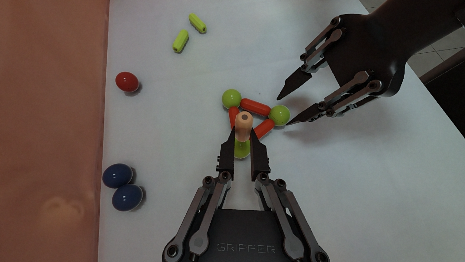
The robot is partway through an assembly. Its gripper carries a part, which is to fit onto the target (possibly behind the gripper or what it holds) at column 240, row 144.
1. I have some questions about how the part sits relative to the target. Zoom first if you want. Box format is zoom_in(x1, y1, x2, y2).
zoom_in(180, 90, 280, 190)
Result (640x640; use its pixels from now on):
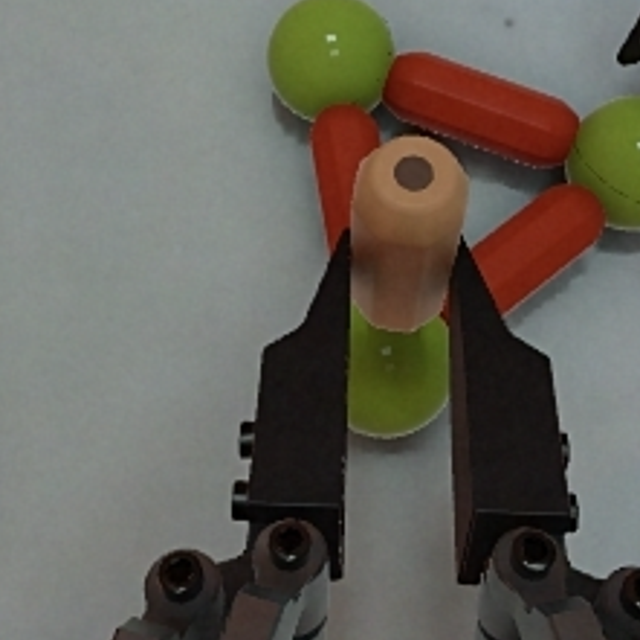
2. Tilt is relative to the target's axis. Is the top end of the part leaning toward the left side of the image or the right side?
Left side
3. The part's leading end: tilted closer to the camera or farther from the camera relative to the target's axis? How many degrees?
4° closer
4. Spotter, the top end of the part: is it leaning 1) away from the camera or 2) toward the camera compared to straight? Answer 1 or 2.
1
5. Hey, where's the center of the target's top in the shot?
(389, 344)
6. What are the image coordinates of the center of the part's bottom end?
(391, 343)
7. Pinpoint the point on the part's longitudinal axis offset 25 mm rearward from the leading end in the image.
(396, 301)
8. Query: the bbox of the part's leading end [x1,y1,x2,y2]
[326, 282, 456, 406]
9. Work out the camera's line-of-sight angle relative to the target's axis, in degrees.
15
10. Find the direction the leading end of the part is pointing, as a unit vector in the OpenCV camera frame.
[0.01, 0.40, 0.92]
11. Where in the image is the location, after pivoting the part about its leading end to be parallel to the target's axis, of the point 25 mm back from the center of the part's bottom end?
(399, 310)
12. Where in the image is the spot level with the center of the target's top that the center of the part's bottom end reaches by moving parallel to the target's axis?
(390, 345)
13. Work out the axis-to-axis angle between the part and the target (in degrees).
4
